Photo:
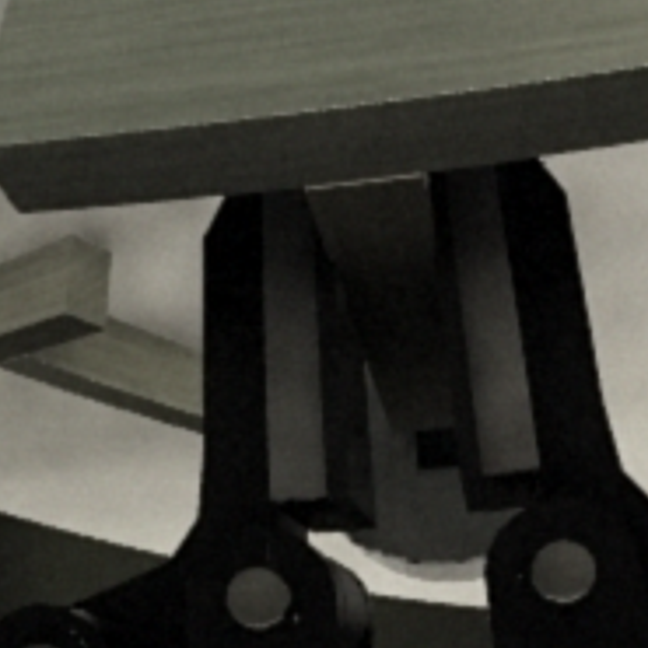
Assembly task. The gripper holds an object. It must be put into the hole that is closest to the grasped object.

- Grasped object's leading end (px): (424, 374)
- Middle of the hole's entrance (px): (439, 412)
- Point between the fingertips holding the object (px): (384, 175)
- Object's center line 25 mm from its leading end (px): (403, 290)
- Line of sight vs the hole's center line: 16 degrees
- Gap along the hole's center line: 22.2 mm
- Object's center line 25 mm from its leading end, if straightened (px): (403, 306)
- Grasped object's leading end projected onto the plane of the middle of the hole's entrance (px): (437, 417)
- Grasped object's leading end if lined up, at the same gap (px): (425, 369)

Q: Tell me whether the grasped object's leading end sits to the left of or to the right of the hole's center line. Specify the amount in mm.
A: 0.4 mm left
